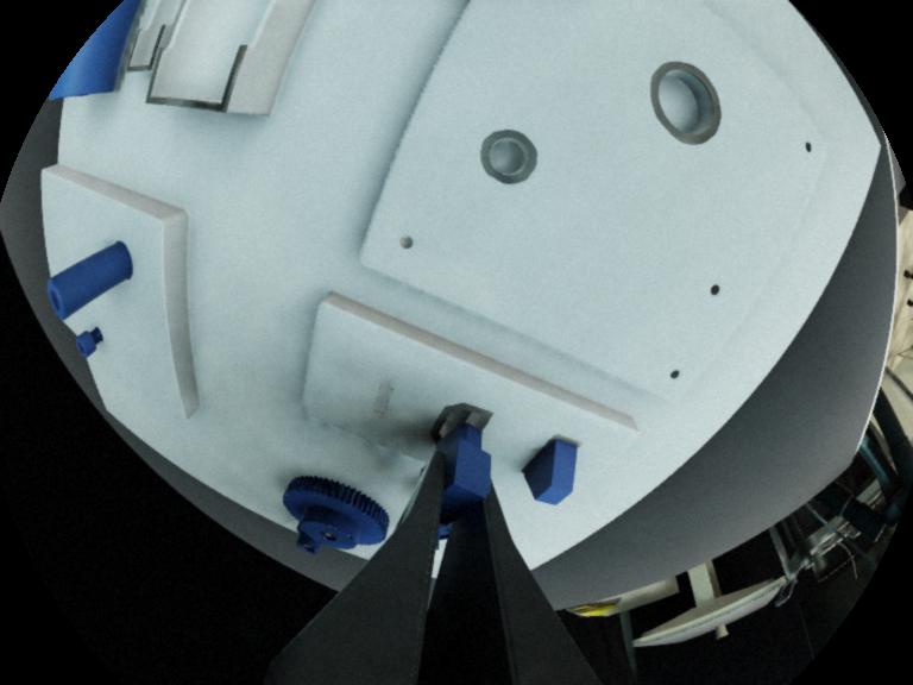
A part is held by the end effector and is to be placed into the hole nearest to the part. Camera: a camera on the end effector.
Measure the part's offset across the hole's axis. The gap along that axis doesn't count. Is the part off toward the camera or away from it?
away
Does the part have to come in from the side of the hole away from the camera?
Yes
